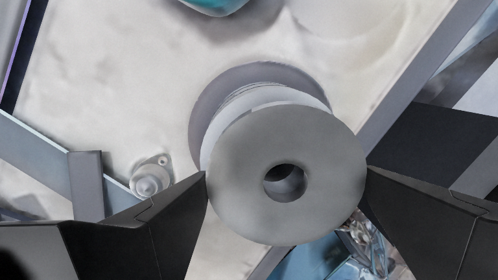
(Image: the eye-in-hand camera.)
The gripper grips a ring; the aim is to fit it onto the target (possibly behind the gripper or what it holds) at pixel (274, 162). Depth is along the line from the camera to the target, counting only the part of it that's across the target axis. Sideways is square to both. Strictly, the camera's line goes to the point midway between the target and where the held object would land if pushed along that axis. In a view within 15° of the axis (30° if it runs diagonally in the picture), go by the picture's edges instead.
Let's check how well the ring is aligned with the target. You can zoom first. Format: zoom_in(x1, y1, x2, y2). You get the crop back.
zoom_in(180, 10, 450, 280)
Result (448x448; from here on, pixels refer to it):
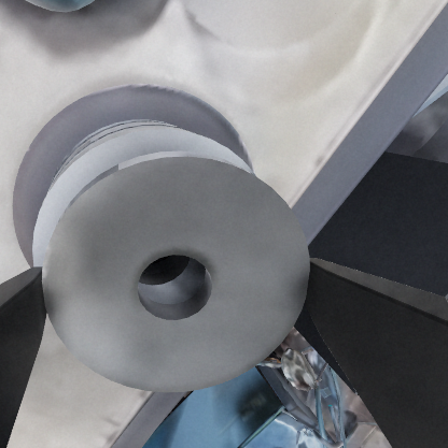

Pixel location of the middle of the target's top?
(156, 253)

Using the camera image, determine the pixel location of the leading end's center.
(170, 274)

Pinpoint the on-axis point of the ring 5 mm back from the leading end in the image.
(173, 282)

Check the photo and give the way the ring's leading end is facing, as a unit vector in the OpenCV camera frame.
[0.01, -0.33, 0.94]

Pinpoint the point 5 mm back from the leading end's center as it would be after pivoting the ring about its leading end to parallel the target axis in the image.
(174, 282)

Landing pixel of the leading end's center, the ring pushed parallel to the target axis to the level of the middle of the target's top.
(167, 268)

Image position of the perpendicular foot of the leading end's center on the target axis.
(158, 259)

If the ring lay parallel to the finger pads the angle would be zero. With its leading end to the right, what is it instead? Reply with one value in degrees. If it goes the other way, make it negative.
-1.2

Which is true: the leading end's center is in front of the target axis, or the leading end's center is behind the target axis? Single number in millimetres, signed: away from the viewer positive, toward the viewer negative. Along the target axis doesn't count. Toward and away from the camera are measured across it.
6.3

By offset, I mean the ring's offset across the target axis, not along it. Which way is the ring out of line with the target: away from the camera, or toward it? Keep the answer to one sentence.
It is out of line away from the camera.

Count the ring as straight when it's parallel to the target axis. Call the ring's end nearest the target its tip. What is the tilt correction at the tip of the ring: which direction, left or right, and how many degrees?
Left, 5.0°
